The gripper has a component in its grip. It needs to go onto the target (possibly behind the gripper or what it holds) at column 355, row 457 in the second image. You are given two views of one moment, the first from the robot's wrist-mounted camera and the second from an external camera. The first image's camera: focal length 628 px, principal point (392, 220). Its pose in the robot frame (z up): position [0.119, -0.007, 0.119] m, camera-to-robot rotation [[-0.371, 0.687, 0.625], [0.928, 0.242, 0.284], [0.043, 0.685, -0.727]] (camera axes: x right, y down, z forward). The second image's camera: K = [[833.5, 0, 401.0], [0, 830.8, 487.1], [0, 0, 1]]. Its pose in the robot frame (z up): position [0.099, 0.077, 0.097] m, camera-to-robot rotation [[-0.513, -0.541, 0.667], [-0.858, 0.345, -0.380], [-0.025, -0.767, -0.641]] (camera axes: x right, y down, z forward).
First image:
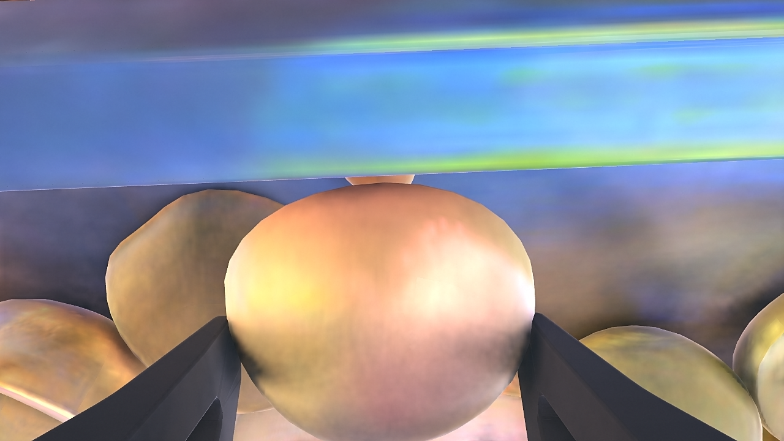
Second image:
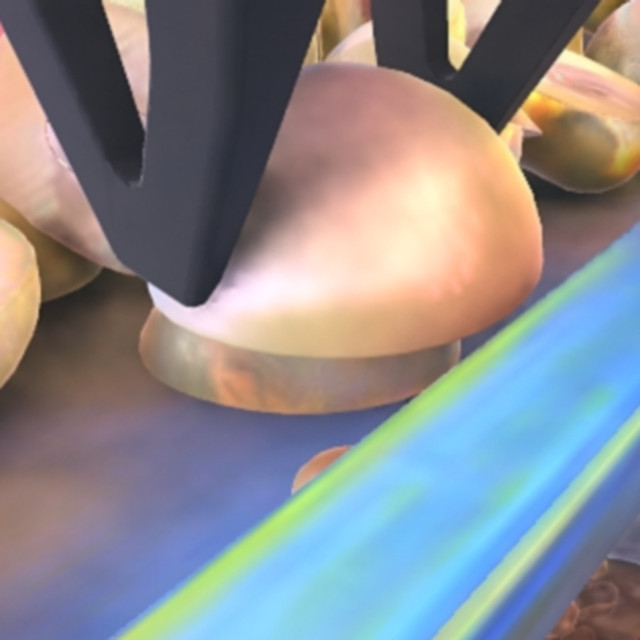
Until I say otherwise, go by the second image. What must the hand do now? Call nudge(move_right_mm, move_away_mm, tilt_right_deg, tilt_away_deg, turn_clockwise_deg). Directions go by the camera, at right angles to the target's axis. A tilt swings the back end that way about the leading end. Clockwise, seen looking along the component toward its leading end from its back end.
nudge(-0.9, 1.2, 0, -1, 0)
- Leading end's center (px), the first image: (382, 297)
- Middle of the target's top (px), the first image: (375, 177)
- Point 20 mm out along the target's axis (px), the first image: (378, 240)
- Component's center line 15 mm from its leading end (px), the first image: (383, 367)
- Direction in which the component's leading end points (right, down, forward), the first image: [-0.03, -0.69, 0.72]
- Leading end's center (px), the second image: (346, 263)
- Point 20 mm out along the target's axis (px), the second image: (347, 357)
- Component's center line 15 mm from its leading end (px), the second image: (339, 157)
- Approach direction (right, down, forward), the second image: [0.02, 0.77, 0.64]
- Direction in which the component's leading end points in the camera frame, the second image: [0.02, 0.78, 0.63]
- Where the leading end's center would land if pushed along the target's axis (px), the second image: (361, 461)
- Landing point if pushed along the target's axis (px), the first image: (376, 172)
